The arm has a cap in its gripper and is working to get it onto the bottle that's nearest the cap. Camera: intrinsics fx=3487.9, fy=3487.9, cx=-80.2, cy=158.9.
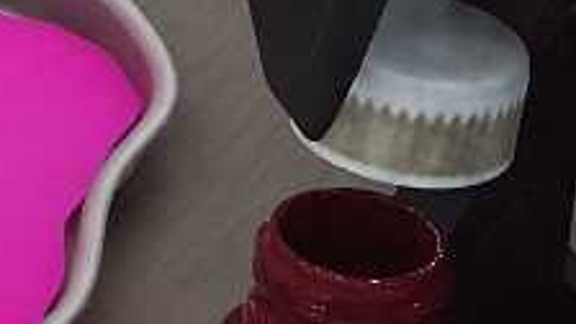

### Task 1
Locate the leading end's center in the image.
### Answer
(400, 134)
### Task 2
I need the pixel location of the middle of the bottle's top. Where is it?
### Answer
(357, 233)
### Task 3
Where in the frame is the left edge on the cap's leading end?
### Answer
(289, 113)
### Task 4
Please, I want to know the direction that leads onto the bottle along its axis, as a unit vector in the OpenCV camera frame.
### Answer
[-0.08, 0.85, 0.52]
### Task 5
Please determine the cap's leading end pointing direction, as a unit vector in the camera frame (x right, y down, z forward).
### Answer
[-0.12, 0.88, 0.47]
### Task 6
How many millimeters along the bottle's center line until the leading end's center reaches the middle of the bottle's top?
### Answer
12.0 mm
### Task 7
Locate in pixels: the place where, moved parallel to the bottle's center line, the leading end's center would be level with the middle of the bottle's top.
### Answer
(387, 210)
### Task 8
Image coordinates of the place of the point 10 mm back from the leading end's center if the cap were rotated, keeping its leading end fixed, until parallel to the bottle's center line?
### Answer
(412, 70)
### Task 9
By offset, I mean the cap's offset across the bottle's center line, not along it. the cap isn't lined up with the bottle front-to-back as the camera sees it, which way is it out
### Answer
back, away from the camera
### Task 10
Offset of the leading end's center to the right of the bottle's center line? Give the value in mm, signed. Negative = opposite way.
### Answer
3.4
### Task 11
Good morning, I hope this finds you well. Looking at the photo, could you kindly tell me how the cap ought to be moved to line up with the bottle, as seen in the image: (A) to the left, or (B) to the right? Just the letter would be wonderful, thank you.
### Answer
A
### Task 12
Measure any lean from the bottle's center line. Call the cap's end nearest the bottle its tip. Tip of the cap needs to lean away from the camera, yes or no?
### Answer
Yes
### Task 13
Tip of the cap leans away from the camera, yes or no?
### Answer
No
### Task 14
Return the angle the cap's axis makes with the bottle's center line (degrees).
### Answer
3.9
